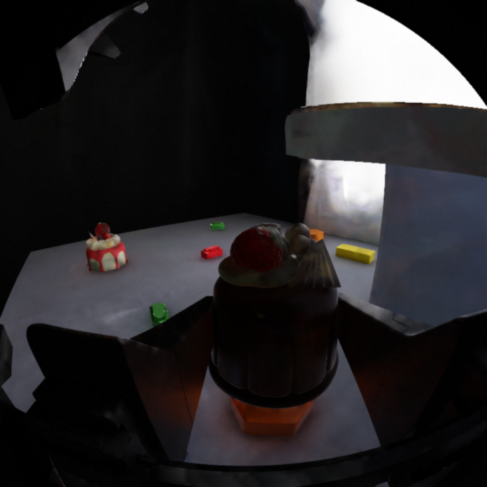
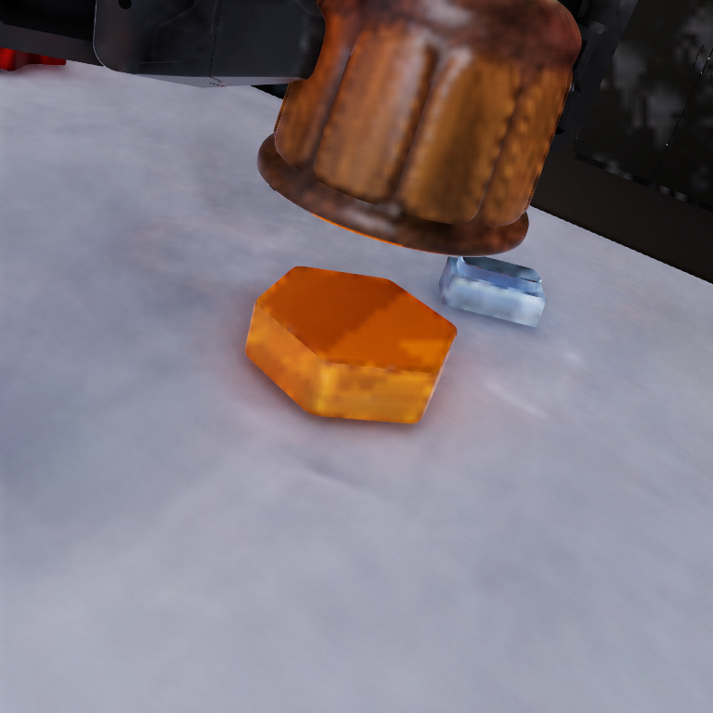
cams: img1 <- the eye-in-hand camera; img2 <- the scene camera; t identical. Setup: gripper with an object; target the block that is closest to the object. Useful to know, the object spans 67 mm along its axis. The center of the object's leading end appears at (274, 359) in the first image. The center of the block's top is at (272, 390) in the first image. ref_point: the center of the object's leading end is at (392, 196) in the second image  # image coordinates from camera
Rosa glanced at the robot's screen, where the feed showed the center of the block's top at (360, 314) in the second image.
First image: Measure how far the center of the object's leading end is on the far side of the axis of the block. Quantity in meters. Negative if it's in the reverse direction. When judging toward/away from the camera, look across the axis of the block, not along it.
-0.0035
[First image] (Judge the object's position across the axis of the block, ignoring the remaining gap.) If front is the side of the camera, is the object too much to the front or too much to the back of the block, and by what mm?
Too much to the front, 3.5 mm.
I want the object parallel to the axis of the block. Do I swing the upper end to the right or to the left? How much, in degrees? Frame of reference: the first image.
Right, 1°
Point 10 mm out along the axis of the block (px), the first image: (273, 379)
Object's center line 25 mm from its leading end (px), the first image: (276, 318)
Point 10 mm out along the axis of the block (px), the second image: (371, 278)
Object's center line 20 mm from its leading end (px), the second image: (419, 109)
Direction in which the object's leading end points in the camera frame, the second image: [-0.26, 0.82, 0.50]
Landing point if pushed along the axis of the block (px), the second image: (359, 307)
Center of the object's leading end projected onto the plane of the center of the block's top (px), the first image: (271, 395)
